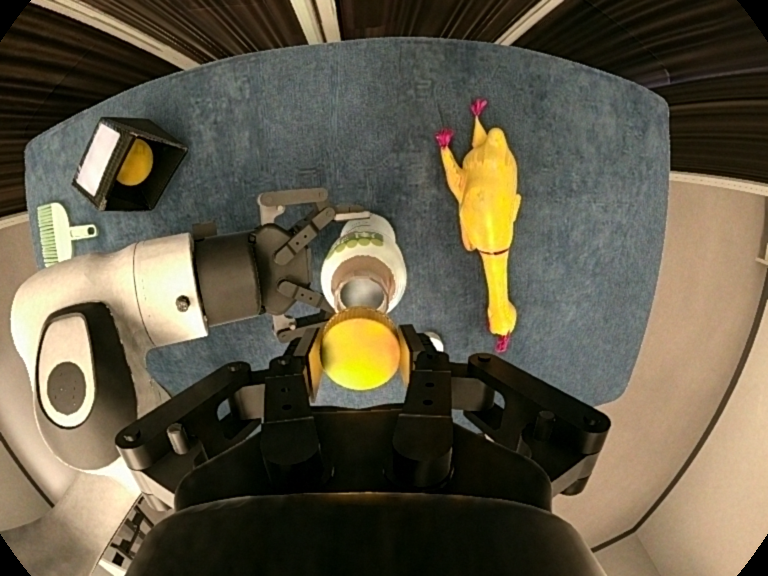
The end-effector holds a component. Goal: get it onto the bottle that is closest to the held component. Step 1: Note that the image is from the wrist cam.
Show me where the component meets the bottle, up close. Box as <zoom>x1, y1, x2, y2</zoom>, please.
<zoom>270, 240, 450, 420</zoom>
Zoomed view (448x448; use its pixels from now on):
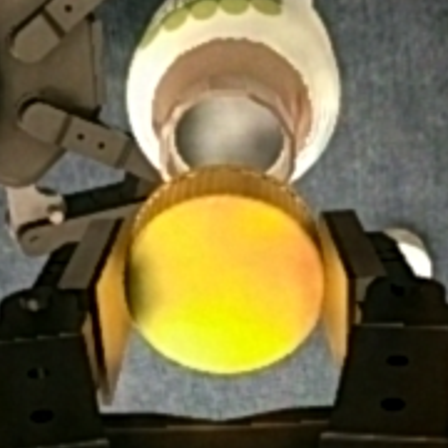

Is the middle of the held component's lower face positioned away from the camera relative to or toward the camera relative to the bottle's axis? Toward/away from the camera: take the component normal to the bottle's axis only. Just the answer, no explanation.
Away

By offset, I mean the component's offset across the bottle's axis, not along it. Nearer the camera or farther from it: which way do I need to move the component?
Nearer the camera.

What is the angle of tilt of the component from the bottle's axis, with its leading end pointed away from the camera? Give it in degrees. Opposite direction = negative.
3

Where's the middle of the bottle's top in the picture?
(227, 156)

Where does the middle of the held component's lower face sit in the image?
(225, 252)

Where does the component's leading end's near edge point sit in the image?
(228, 162)

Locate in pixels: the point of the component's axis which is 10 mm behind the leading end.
(224, 274)

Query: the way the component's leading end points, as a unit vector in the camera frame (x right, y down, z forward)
[-0.06, -0.27, 0.96]

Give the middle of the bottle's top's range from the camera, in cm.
18.8 cm

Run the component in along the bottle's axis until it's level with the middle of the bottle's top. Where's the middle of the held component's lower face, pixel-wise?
(227, 189)

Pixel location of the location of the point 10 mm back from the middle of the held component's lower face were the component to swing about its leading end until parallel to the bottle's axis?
(224, 276)
